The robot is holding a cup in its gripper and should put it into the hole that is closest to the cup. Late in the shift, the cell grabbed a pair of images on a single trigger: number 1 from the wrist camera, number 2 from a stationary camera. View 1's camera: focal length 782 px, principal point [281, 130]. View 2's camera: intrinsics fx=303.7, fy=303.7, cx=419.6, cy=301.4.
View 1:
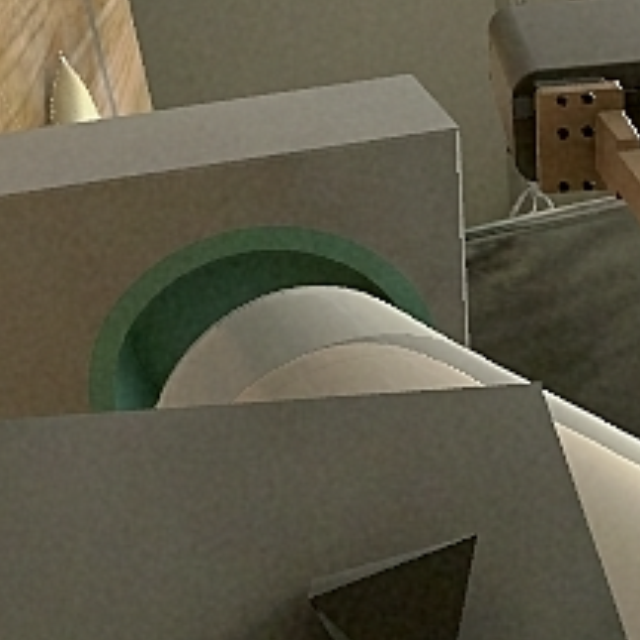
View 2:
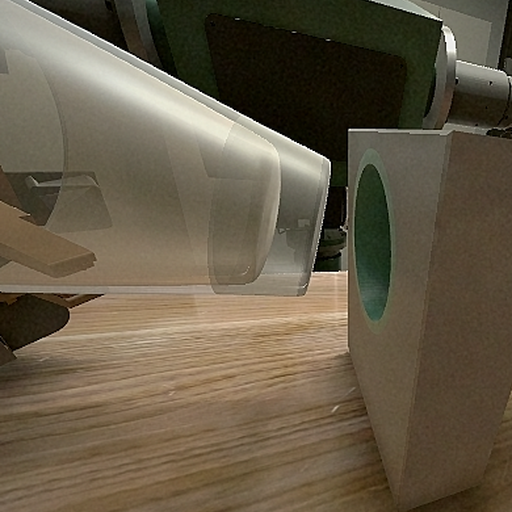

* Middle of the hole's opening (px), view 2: [368, 246]
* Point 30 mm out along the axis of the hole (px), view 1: [279, 486]
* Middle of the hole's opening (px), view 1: [268, 385]
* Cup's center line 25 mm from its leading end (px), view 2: [253, 214]
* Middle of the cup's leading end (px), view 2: [317, 230]
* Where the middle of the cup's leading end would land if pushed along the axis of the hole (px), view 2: [365, 231]
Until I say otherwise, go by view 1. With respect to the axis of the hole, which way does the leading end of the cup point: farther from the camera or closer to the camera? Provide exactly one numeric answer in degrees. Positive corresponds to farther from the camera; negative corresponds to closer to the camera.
+6
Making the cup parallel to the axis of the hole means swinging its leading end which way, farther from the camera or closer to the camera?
Closer
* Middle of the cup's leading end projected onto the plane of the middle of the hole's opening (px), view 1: [286, 357]
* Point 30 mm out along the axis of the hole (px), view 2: [298, 247]
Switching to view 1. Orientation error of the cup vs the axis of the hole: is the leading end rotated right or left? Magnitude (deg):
13° left
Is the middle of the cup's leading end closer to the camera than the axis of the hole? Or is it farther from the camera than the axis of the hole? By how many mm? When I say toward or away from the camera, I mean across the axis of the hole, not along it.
7 mm closer
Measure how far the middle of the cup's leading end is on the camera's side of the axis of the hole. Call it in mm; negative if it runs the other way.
+7
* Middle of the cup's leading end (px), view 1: [297, 422]
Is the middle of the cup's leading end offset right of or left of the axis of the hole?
Right
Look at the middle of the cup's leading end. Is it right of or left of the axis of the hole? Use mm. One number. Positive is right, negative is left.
+5
